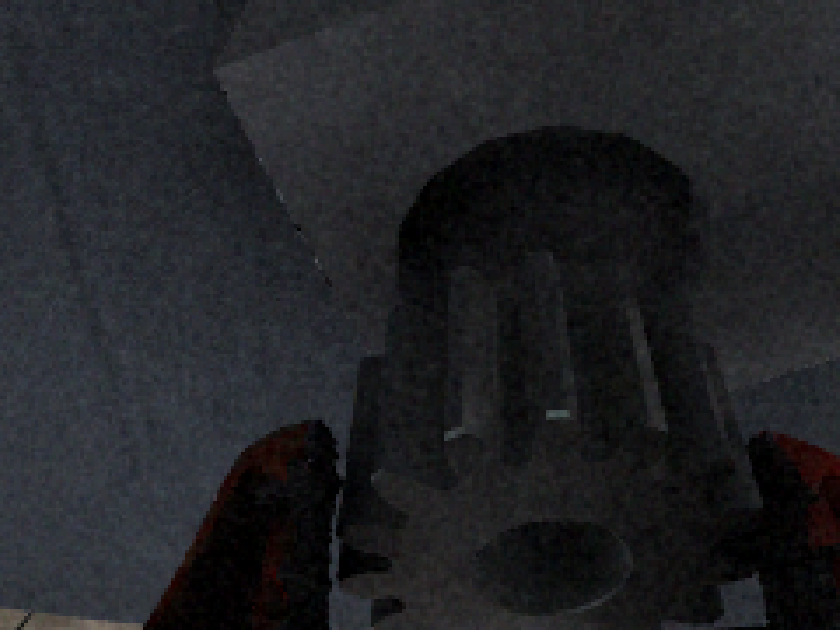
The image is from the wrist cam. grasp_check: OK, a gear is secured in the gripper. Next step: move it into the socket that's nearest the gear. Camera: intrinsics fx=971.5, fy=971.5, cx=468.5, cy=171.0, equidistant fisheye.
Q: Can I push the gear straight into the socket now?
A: No. Swing the gear's back end 4° away from the viewer, pivoting on its leading end. Shift the gear 4 mm to the right and 4 mm away from the viewer. Then guide it straight in.

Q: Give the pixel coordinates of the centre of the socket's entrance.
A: (555, 266)

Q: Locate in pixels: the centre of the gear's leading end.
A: (538, 401)

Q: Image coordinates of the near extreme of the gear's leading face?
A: (519, 250)

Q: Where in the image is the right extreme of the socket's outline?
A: (713, 246)

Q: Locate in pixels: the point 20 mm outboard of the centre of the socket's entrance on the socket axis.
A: (568, 361)

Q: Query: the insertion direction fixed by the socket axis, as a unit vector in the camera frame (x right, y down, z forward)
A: [-0.01, -0.53, 0.85]

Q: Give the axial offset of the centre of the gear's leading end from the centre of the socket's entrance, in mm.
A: 31

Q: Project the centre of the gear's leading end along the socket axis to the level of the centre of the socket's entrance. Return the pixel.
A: (524, 246)

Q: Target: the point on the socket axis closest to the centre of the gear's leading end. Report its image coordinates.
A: (575, 421)

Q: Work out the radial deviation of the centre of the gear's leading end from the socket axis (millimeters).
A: 6
